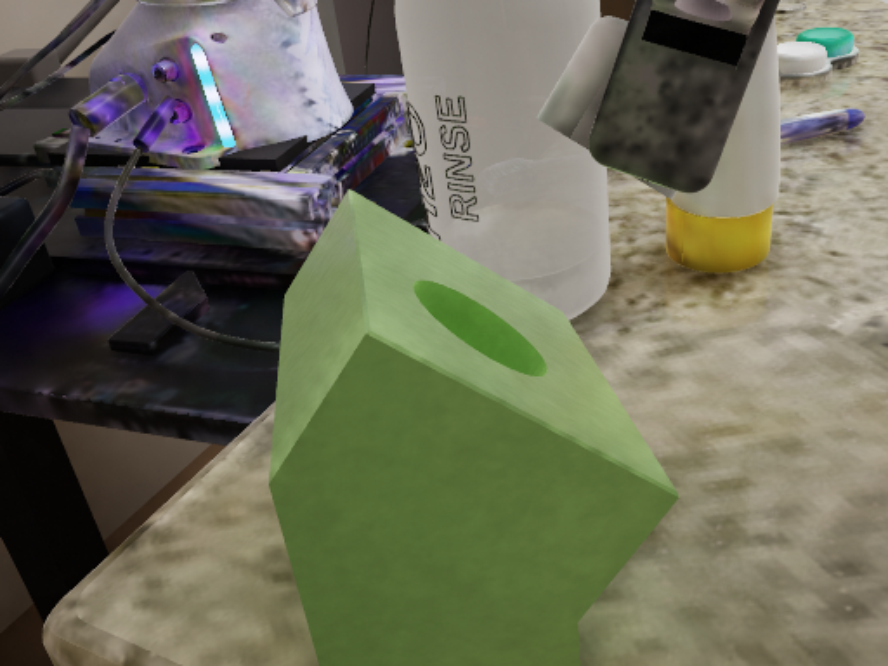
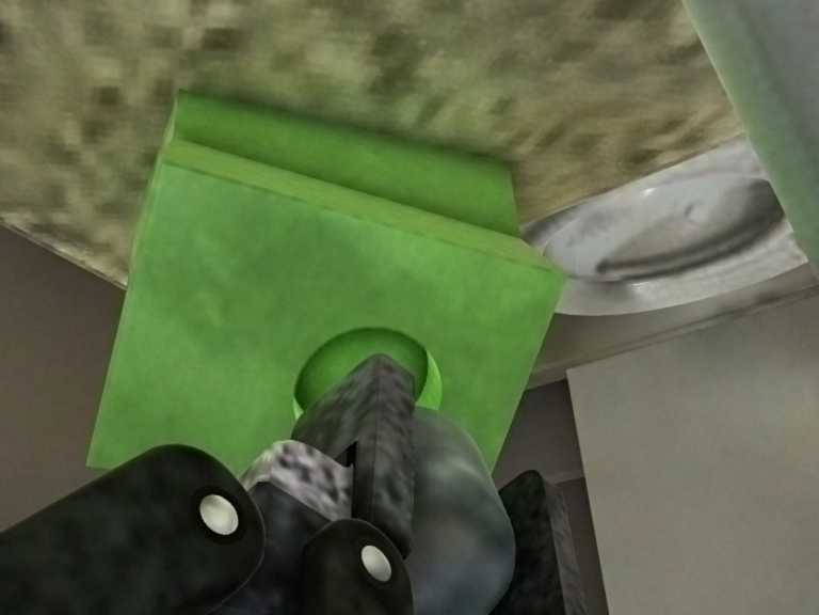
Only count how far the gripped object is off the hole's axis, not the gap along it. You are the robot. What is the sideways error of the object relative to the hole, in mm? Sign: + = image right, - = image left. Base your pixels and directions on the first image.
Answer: +1.2 mm
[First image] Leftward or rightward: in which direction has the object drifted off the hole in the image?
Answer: Rightward
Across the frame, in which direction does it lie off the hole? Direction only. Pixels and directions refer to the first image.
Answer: right
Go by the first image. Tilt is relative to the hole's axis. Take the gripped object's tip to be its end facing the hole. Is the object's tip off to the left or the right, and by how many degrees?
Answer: The right, 3°
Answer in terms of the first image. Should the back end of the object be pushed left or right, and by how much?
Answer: Right, 3°
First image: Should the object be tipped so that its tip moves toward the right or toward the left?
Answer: Its tip should move toward the left.
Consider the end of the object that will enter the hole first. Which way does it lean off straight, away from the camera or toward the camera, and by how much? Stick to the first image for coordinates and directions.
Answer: Toward the camera, 2°
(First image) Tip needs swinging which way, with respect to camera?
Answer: Away from the camera.
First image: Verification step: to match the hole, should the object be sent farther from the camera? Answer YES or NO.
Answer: NO
